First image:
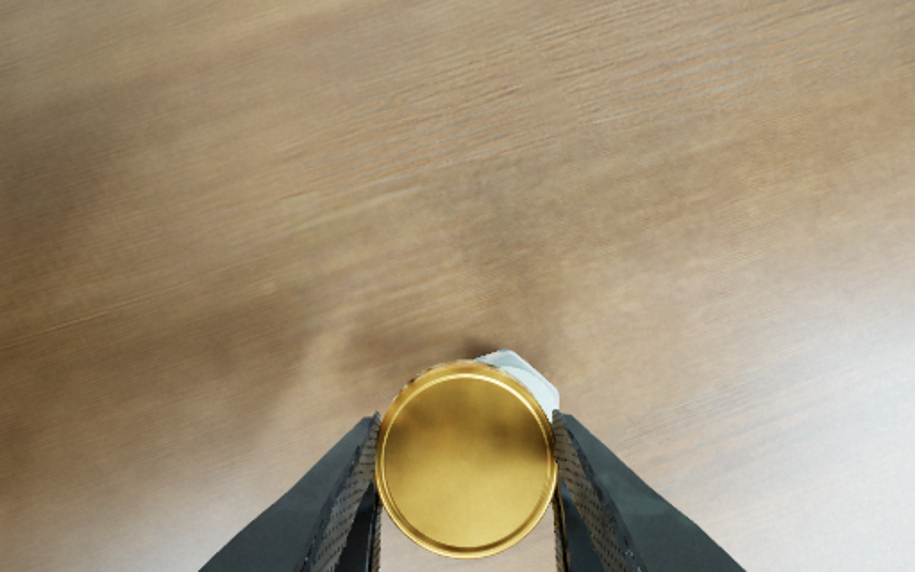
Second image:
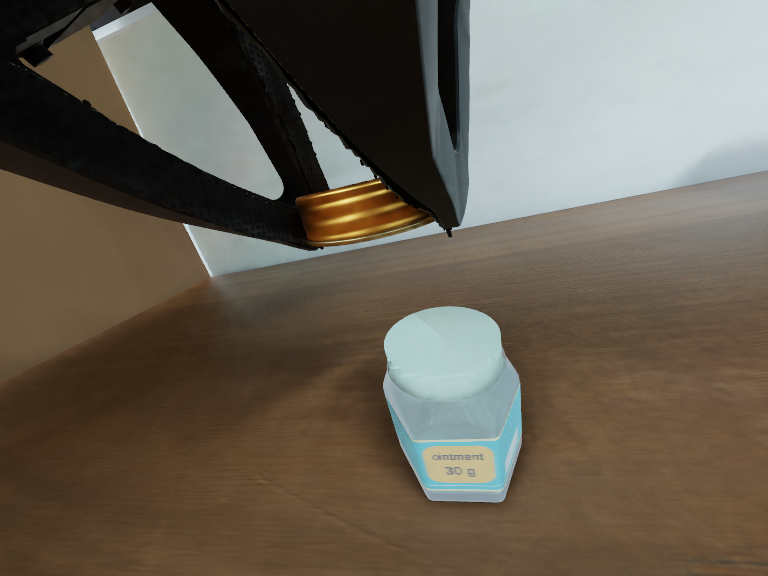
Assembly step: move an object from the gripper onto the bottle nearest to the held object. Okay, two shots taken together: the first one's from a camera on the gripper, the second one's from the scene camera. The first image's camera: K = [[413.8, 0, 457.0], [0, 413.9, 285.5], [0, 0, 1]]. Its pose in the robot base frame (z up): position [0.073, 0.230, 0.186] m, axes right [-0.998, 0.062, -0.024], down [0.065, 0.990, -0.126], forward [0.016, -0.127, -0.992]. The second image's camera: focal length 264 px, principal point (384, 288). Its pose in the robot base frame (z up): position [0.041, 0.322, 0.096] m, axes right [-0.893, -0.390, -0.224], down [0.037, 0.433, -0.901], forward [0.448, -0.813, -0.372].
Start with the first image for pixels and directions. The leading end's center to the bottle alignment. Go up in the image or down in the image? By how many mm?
1.1 mm down
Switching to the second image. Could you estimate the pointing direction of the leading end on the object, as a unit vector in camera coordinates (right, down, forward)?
[0.21, 0.90, 0.39]
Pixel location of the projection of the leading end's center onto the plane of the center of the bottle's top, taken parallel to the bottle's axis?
(402, 329)
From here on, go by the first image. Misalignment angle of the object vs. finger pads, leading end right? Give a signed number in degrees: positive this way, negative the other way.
0
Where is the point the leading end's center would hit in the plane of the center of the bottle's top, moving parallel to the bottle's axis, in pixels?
(465, 418)
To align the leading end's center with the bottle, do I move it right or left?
Right
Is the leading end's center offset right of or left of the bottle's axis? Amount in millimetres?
12.8 mm left
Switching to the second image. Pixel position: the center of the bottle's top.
(439, 334)
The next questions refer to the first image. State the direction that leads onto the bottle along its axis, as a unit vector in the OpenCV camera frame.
[0.02, 0.13, 0.99]
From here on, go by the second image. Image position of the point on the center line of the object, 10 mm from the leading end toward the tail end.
(369, 186)
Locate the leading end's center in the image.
(377, 224)
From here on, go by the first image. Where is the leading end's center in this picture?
(465, 446)
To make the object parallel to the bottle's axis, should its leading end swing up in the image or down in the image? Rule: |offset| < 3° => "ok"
ok
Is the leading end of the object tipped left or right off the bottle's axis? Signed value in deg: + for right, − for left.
-1
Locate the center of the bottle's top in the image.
(505, 421)
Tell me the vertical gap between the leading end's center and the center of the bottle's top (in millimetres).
34.9
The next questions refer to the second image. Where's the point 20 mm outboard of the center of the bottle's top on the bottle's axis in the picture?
(428, 273)
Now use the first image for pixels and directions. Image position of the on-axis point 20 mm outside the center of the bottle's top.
(512, 436)
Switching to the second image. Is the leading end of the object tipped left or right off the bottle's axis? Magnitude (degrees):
1° left
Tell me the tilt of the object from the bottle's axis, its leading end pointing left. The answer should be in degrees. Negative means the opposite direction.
1
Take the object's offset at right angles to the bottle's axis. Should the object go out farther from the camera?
No
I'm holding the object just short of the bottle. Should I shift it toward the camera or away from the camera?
I should shift it toward the camera.
